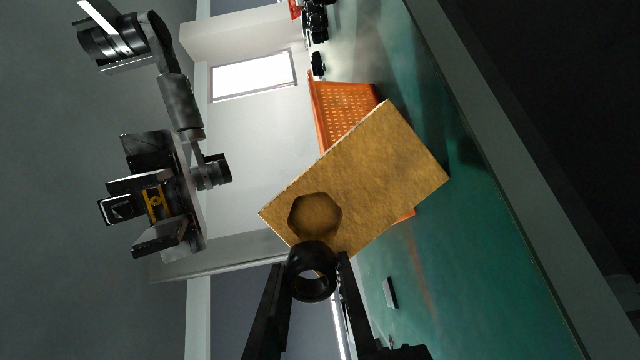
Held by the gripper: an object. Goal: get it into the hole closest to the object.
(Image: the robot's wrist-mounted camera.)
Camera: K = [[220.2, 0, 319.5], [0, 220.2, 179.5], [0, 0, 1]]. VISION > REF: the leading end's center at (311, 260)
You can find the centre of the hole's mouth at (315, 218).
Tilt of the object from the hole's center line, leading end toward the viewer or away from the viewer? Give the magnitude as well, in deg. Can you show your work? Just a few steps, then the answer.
Leading end at (311, 260)
20 mm back along its center line: (311, 278)
If it were straight, that would be at (311, 276)
The difference has a component of 2.3 px away from the viewer
At about 1.28 px/mm, that's 2.3 / 1.28 = 1.8 mm
Its tail end leans asin(1.8 / 20) = 5° that way, so its leading end points toward the viewer
Answer: Toward, 5°

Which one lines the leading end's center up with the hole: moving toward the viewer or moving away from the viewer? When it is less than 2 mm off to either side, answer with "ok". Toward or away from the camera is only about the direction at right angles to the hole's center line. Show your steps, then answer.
Leading end at (311, 260), hole at (315, 218)
Gap along the axis ≈ 10.6 mm
Pushed straight in, it lands at (311, 254)
Its miss has a component of 35.9 px away from the viewer
Scale that way ≈ 1.13 px/mm
Offset = 35.9 / 1.13 = 31.8 mm
Answer: Toward
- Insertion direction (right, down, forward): [-0.02, -0.18, 0.98]
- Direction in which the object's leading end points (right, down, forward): [-0.02, -0.27, 0.96]
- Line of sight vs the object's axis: 36°
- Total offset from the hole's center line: 31.8 mm
